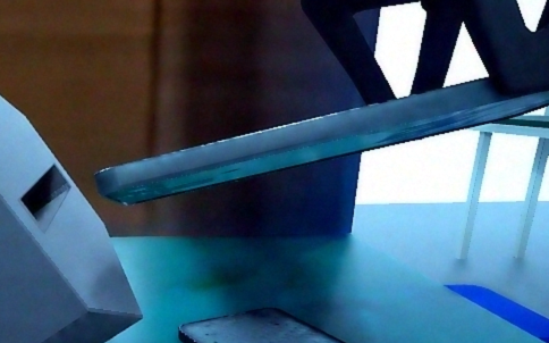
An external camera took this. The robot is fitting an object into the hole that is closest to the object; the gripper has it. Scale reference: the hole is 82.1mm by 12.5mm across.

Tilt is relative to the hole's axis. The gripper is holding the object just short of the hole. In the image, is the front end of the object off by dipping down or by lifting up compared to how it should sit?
up
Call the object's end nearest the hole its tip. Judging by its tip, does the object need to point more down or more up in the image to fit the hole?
down
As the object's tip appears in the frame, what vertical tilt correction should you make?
Tip tilted down
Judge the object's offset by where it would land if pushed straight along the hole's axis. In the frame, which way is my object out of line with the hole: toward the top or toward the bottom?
bottom
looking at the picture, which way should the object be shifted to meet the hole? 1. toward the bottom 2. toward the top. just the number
2
